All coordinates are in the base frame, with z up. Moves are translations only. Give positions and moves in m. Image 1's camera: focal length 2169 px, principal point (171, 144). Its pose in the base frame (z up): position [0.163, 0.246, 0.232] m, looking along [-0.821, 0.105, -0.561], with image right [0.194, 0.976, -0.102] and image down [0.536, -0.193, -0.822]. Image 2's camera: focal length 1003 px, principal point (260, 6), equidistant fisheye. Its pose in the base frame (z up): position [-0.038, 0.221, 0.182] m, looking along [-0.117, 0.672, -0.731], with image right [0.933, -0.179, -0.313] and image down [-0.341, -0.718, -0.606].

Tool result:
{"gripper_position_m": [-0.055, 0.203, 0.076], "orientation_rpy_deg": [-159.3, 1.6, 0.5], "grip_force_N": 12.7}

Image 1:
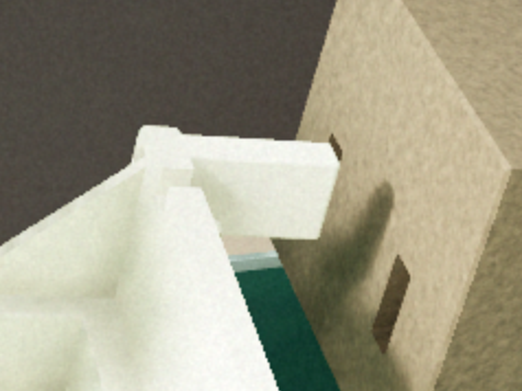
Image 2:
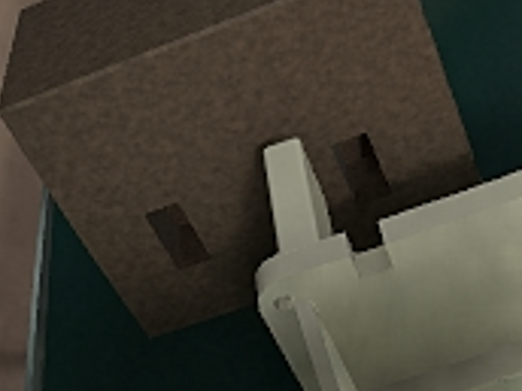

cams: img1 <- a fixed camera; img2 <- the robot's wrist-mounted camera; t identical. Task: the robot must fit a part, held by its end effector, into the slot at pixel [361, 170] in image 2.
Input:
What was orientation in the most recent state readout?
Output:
[-159.3, 1.6, 0.5]

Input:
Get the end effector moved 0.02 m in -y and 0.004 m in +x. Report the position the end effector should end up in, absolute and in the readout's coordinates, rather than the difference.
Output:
[-0.051, 0.183, 0.076]

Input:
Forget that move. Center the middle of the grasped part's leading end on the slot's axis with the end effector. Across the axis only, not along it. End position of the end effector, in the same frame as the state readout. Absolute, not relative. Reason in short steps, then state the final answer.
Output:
Now at [-0.055, 0.203, 0.076]
Move by [0.008, -0.004, -0.011]
x: -0.055 + 0.008 = -0.047
y: 0.203 - 0.004 = 0.199
z: 0.076 - 0.011 = 0.065
So: [-0.047, 0.199, 0.065]
